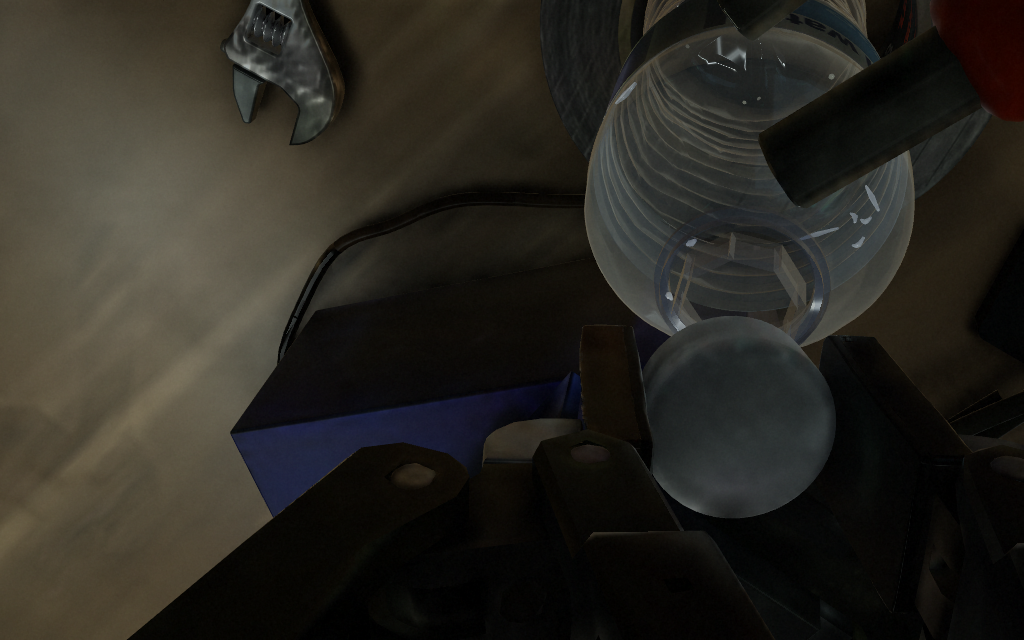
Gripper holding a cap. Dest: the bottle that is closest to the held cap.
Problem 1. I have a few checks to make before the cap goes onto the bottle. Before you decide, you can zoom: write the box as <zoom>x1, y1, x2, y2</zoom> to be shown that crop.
<zoom>510, 170, 920, 580</zoom>
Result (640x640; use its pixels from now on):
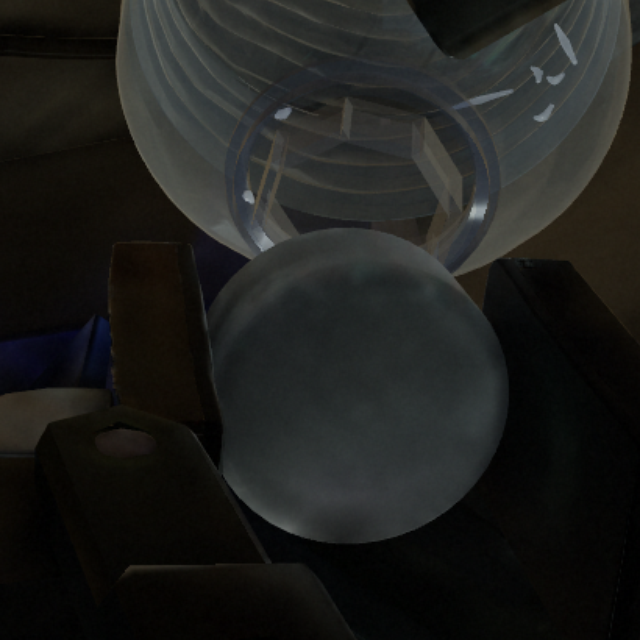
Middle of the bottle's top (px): [354, 221]
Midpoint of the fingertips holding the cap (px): [330, 344]
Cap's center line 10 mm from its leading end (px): [356, 413]
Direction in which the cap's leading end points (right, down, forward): [-0.01, -0.35, 0.94]
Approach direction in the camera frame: [0.21, -0.50, 0.84]
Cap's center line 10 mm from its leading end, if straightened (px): [329, 429]
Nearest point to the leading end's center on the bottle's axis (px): [340, 369]
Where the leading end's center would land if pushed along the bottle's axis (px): [349, 216]
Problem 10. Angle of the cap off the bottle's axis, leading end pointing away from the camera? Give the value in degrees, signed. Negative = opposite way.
+10
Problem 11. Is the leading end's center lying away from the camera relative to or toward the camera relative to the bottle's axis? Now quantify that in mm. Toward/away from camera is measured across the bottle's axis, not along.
Toward, 0.5 mm
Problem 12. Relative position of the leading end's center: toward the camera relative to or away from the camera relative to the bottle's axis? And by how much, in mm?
Toward, 0.5 mm
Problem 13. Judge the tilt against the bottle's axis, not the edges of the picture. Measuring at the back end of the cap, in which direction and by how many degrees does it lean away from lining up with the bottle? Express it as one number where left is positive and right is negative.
-12°
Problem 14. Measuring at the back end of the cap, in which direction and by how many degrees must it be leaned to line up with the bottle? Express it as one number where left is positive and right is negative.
+12°
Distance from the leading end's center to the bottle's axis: 0.7 mm
